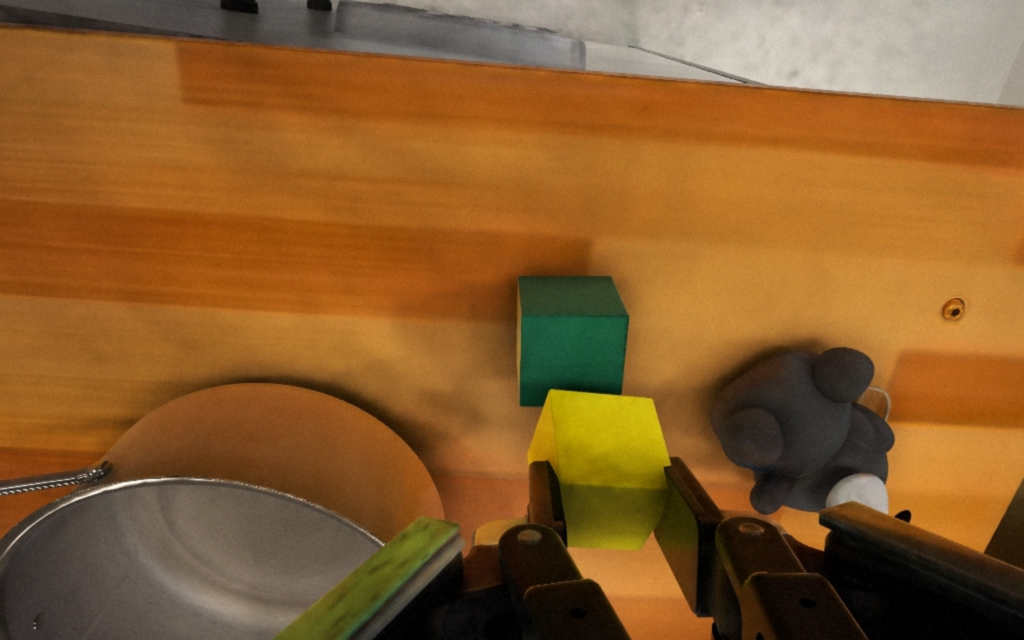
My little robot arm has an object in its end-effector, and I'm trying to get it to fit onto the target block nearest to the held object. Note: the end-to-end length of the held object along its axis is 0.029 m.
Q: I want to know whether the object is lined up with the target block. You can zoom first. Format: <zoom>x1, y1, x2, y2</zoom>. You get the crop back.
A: <zoom>400, 300, 710, 610</zoom>
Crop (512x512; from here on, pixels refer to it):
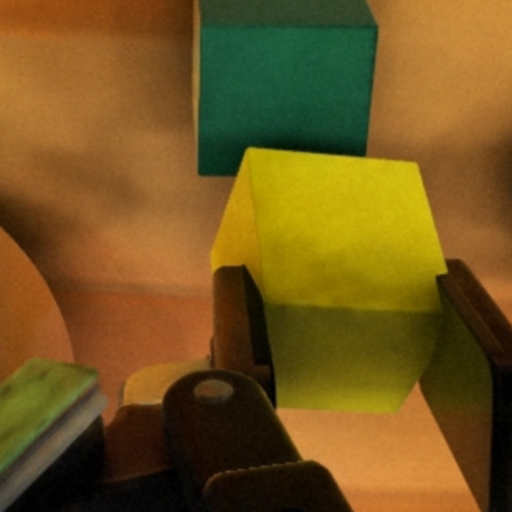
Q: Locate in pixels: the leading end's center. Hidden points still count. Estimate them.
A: [309, 208]
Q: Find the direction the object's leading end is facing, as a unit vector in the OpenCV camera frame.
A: [-0.05, -0.67, 0.74]
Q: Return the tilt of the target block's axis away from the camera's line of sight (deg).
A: 30.5°
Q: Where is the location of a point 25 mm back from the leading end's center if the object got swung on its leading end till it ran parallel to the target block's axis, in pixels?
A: [331, 306]
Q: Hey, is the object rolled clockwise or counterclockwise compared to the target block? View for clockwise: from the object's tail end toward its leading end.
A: clockwise
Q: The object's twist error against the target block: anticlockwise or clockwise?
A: The twist error is clockwise.
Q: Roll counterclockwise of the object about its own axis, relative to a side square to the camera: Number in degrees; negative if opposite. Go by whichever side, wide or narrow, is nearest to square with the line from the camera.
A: -21.6
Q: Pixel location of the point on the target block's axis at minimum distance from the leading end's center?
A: [289, 122]
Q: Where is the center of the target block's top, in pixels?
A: [285, 104]
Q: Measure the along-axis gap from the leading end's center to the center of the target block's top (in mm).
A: 6 mm
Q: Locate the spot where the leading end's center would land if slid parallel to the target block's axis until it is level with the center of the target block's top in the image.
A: [305, 189]
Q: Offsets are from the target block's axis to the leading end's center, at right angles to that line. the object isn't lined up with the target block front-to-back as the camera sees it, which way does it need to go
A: forward, toward the camera
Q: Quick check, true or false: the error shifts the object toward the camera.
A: False
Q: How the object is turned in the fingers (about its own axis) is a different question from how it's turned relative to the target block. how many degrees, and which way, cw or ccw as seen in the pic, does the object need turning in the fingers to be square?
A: 10.4° ccw
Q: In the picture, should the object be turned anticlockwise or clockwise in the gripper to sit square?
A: anticlockwise
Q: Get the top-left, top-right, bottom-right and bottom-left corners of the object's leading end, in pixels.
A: [246, 144], [418, 160], [365, 264], [209, 253]
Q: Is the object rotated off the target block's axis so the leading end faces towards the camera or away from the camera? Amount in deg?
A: towards, 16.1°
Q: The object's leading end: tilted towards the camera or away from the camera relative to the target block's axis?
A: towards
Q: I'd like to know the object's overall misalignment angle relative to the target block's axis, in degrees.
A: 16.3°
